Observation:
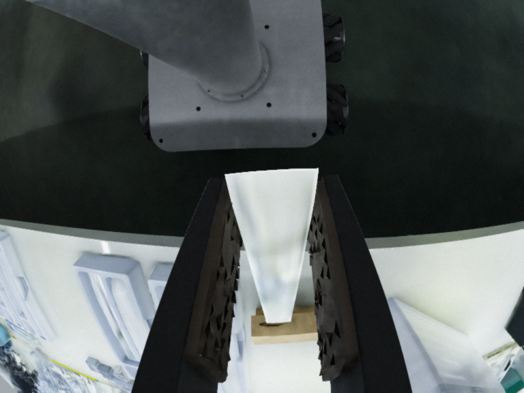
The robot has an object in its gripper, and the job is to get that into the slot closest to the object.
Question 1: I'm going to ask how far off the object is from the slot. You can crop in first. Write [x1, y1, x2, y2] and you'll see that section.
[200, 280, 300, 380]
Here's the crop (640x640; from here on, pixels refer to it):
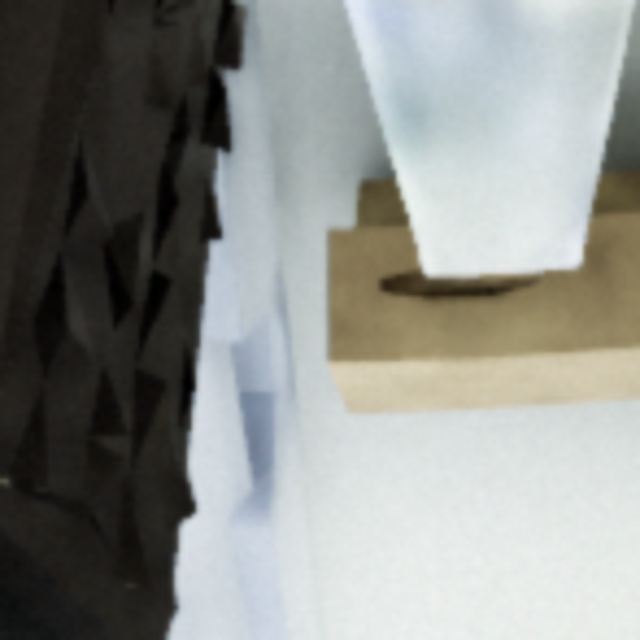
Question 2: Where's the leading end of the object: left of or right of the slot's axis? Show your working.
Leading end at (502, 270), slot at (459, 282)
Gap along the axis ≈ 6.2 mm
Pushed straight in, it lands at (502, 282)
Its miss has a component of 42.7 px right
Scale that way ≈ 7.16 px/mm
Offset = 42.7 / 7.16 = 6.0 mm
=> Right
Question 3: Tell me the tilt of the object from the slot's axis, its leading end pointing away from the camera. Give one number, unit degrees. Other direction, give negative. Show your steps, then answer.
Leading end at (502, 270)
50 mm back along its center line: (498, 192)
If it were straight, that would be at (502, 139)
The difference has a component of 51.2 px closer to the camera
At about 8.36 px/mm, that's 51.2 / 8.36 = 6.1 mm
Its back end leans asin(6.1 / 50) = 7° that way, so its leading end points farther from the camera
=> 7
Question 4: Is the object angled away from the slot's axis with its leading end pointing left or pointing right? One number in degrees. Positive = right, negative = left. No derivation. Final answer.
1
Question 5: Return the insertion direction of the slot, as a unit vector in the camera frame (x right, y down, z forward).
[0.06, 0.72, 0.69]
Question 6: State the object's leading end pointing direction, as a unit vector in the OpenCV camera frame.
[0.07, 0.63, 0.77]
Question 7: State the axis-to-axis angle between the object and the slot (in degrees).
7 degrees
